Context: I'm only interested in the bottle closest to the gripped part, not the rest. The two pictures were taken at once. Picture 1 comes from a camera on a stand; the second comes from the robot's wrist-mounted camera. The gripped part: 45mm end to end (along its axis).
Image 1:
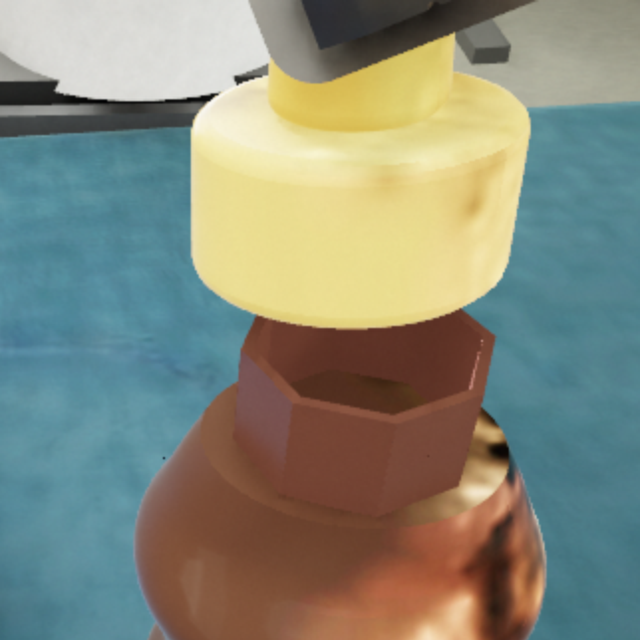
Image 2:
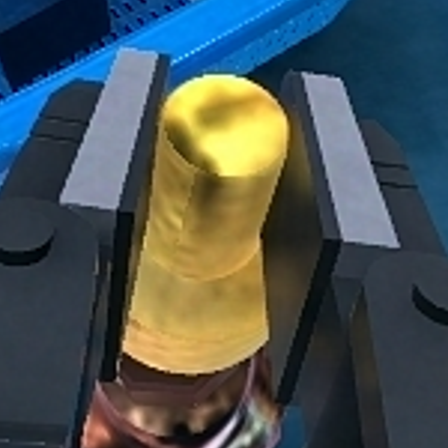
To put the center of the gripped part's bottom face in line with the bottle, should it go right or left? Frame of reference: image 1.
right
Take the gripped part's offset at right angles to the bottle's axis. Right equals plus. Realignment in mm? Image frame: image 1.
4.3 mm
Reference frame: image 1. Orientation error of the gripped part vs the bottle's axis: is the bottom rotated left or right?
right
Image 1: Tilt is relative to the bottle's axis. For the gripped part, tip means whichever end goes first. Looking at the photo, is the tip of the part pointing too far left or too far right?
It's pointing too far right.
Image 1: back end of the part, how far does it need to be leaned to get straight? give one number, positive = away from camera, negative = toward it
-7°
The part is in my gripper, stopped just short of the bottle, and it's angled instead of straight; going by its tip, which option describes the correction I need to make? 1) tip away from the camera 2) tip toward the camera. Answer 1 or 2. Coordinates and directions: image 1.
1
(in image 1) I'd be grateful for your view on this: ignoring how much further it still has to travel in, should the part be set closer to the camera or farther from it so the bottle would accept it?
closer
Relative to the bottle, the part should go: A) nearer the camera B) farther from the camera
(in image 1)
A
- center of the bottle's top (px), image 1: (369, 342)
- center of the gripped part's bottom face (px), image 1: (343, 262)
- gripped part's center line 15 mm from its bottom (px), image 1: (353, 137)
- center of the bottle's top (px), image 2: (167, 313)
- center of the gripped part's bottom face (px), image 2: (186, 274)
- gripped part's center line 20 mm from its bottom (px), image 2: (200, 220)
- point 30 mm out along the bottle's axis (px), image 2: (159, 252)
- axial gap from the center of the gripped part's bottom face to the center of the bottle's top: 8.3 mm
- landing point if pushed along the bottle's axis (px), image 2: (186, 289)
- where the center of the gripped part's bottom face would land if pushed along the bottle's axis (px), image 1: (335, 320)
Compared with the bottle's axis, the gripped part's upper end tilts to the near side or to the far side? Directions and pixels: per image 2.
far side
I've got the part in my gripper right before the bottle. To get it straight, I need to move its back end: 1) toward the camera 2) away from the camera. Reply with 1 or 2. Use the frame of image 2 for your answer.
1
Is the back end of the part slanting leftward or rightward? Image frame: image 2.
It slants rightward.
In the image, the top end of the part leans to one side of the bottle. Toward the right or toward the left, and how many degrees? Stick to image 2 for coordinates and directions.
Toward the right, 7°
